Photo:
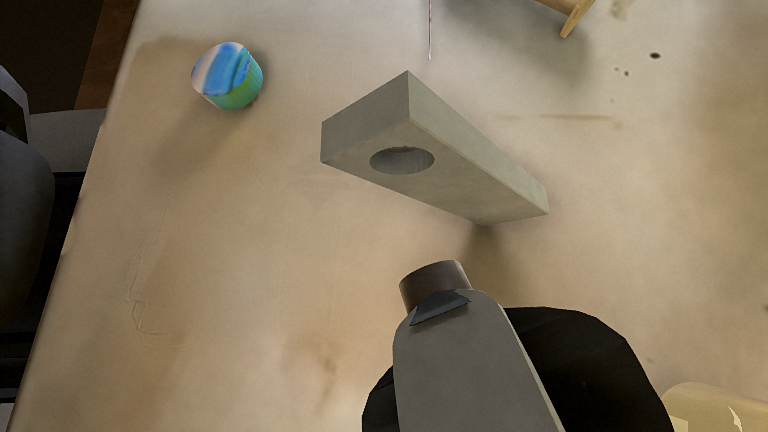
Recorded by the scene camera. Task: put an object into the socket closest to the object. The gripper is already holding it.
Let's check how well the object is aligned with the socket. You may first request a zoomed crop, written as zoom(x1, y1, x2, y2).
zoom(270, 100, 530, 360)
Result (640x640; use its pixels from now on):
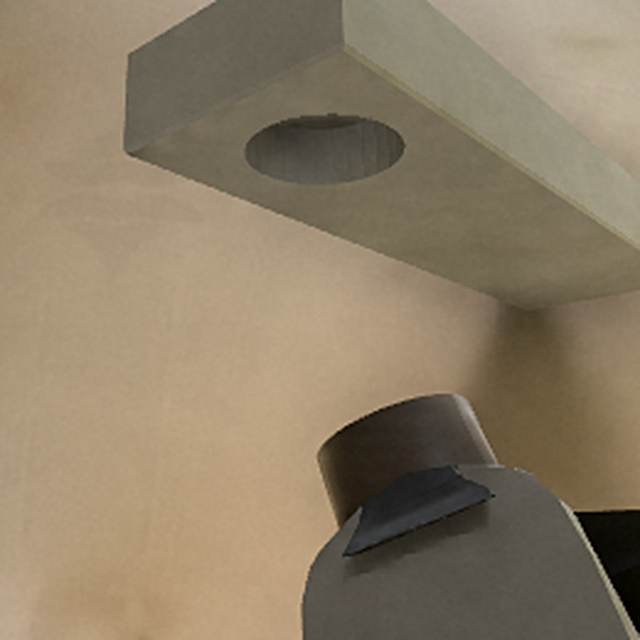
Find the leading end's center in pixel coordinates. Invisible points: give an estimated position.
(392, 433)
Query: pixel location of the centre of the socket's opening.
(324, 152)
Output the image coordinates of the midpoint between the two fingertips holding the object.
(401, 468)
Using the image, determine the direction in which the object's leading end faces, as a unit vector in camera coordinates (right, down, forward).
[-0.29, -0.81, 0.50]
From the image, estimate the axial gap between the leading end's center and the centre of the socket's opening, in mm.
27.6 mm
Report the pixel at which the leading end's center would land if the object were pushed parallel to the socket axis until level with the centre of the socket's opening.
(378, 157)
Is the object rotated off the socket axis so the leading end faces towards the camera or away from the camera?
Away
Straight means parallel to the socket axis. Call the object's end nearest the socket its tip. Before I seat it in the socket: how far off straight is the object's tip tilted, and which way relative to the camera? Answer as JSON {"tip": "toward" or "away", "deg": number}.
{"tip": "away", "deg": 14}
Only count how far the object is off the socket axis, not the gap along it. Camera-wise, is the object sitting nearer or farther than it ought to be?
farther
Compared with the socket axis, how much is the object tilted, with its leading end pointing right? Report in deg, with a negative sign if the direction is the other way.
-18
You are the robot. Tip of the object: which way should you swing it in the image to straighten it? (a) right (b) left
a
